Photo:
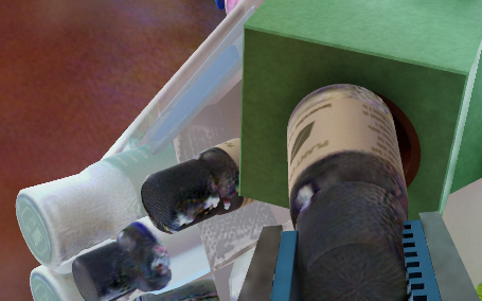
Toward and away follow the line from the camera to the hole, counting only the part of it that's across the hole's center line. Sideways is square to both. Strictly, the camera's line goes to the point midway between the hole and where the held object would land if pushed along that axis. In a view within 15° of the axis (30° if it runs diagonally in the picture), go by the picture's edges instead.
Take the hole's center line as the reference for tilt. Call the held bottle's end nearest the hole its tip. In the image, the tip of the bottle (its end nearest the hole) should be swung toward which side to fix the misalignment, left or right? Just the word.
right
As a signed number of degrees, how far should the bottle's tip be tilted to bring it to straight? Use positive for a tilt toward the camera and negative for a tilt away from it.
+12°
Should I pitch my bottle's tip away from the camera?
No.
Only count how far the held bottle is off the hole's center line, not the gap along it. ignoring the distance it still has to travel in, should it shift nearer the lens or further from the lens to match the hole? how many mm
further from the lens, 7 mm
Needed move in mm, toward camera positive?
-7 mm
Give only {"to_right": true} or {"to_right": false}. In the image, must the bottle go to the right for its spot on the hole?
{"to_right": true}
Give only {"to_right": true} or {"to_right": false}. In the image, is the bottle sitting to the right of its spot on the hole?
{"to_right": false}
